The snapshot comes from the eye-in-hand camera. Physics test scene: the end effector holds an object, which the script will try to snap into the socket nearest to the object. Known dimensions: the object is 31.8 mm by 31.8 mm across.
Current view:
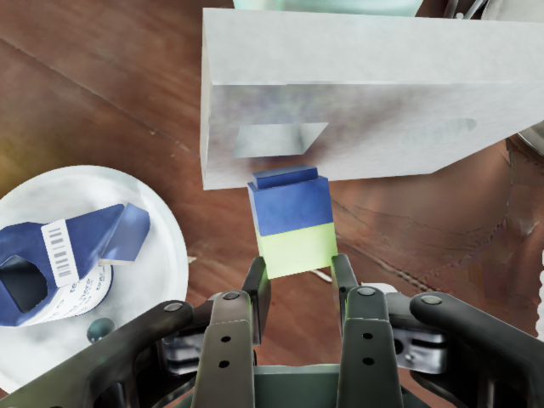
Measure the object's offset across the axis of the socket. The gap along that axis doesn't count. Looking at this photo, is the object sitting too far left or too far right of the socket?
It's sitting too far right.
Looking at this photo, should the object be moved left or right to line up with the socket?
It should be moved left.
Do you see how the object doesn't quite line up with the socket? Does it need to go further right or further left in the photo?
It needs to go further left.
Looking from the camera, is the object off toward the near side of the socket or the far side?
Far side
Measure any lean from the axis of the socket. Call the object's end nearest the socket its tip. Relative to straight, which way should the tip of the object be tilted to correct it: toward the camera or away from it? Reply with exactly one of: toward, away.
away
